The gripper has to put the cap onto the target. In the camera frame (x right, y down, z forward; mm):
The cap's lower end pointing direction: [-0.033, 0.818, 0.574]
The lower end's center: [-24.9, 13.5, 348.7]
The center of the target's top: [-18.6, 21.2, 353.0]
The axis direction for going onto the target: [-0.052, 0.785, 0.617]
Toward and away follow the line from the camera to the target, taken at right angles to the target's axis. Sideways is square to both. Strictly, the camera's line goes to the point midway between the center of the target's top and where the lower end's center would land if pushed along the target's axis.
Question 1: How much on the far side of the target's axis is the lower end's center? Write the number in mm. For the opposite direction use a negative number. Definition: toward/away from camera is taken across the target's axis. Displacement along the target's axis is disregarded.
1.6

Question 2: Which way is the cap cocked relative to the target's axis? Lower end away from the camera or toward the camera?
toward

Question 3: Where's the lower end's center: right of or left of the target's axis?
left

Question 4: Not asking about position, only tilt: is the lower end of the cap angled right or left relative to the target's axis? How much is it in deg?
right, 1°
